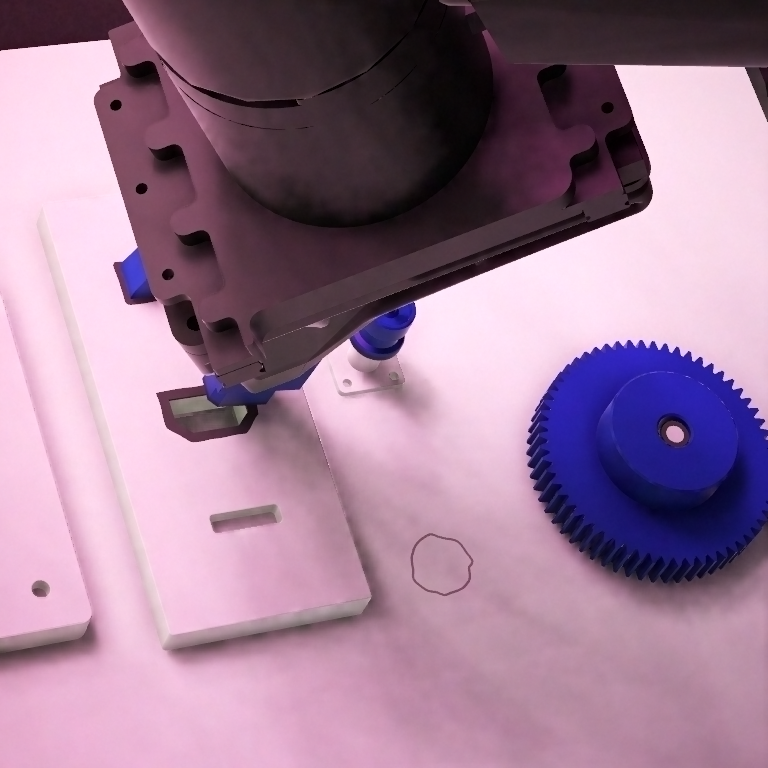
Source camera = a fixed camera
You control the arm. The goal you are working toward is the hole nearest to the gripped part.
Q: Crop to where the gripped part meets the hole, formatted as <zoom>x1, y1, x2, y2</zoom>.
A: <zoom>130, 300, 340, 510</zoom>
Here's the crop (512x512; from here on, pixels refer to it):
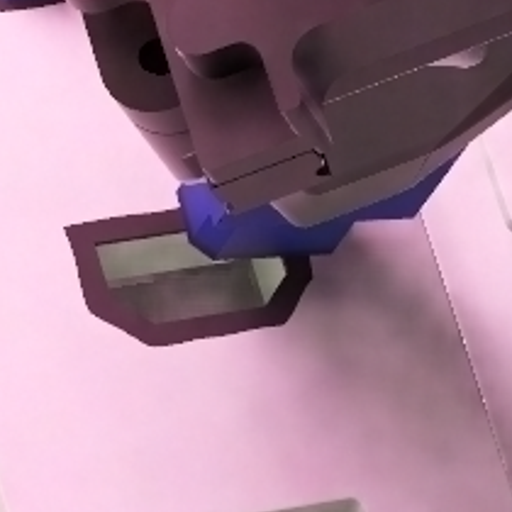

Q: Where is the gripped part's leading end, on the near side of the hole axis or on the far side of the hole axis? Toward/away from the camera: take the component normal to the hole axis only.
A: Far side

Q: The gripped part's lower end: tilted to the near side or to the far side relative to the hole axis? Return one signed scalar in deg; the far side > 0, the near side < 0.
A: -3.4

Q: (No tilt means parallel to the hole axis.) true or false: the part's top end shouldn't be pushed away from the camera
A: true

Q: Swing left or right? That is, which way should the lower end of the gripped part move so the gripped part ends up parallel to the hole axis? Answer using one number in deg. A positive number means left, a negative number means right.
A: -6.0

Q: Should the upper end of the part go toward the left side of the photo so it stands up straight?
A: Yes
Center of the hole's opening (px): (196, 272)
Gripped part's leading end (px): (263, 222)
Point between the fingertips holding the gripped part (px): (334, 127)
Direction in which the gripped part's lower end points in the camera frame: [-0.38, 0.48, 0.79]
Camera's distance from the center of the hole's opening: 65.9 cm
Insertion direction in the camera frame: [-0.27, 0.48, 0.83]
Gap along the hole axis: 0.21 cm
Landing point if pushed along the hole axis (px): (258, 232)
